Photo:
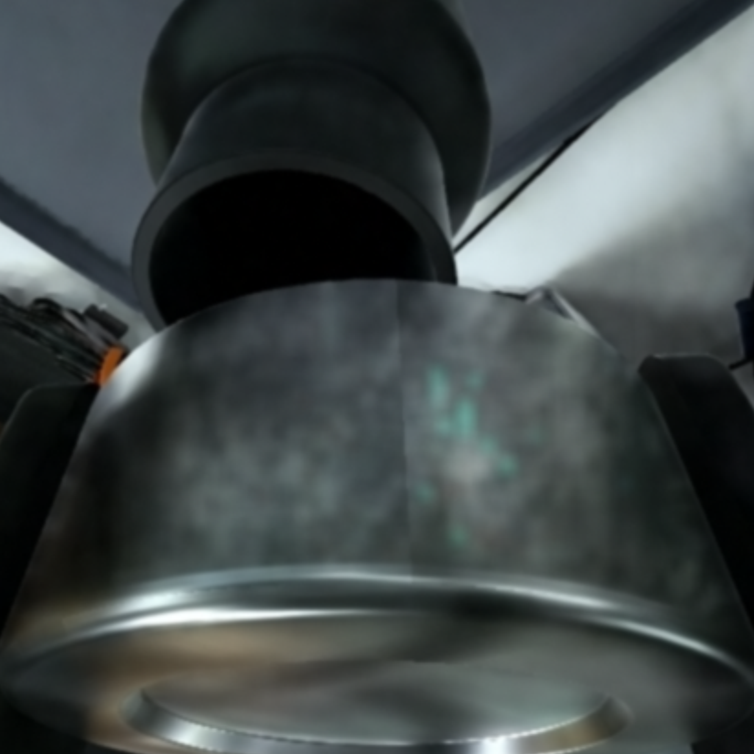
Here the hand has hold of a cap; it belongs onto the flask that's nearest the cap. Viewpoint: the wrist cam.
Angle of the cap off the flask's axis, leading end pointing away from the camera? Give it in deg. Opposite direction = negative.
-1
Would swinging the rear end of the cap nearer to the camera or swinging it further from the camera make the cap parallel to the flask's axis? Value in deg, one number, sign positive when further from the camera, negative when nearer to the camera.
-1
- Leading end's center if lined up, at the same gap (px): [267, 502]
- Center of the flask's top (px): [295, 302]
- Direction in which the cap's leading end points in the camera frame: [0.02, -0.75, 0.66]
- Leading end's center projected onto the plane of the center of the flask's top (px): [370, 280]
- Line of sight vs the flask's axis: 41 degrees
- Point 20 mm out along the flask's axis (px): [281, 403]
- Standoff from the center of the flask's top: 34 mm
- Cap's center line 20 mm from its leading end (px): [371, 693]
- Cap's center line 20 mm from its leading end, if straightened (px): [368, 692]
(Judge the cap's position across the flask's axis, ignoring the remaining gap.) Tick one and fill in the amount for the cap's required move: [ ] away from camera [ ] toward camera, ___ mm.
Away from camera, 5 mm
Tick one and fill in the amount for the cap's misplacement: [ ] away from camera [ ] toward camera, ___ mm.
Toward camera, 5 mm
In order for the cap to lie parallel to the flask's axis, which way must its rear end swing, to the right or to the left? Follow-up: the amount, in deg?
Left, 1 degree
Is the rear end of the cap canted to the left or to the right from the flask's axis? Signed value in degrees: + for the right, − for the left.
+1
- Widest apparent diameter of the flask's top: 329 px
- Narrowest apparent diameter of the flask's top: 251 px
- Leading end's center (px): [369, 483]
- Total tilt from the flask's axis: 2 degrees
